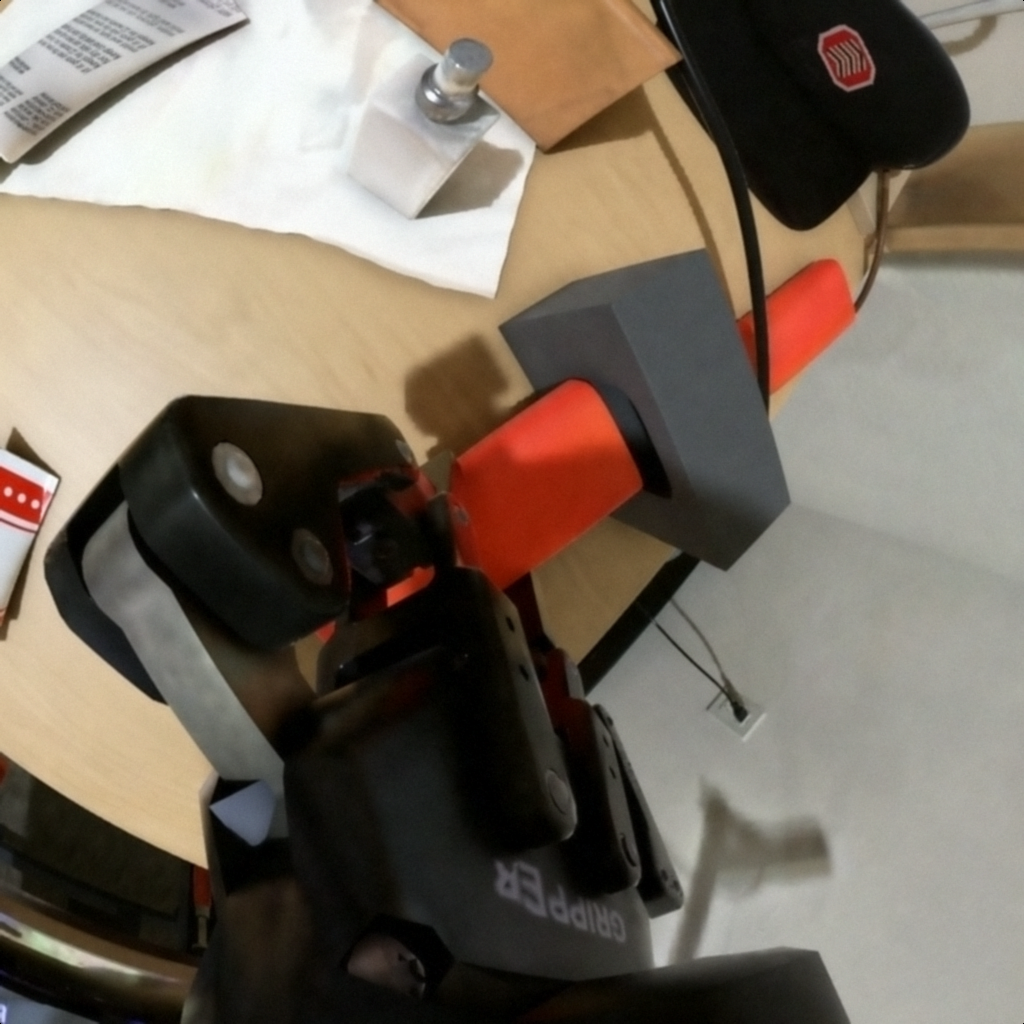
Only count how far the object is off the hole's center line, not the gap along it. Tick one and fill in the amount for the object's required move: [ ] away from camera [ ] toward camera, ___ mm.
Toward camera, 5 mm

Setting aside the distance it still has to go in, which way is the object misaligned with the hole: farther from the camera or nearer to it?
Farther

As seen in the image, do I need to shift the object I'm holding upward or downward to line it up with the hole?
downward

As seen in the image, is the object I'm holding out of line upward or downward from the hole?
upward

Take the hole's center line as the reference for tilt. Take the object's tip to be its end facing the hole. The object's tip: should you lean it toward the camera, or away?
away

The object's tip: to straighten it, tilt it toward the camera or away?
Away, by 4°.

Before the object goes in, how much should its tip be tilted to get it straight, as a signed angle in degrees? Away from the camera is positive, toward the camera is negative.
+4°

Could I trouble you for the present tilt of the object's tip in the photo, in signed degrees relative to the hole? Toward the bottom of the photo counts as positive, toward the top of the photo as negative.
+2°

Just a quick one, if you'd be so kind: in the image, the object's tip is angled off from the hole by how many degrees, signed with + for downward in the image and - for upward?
+2°
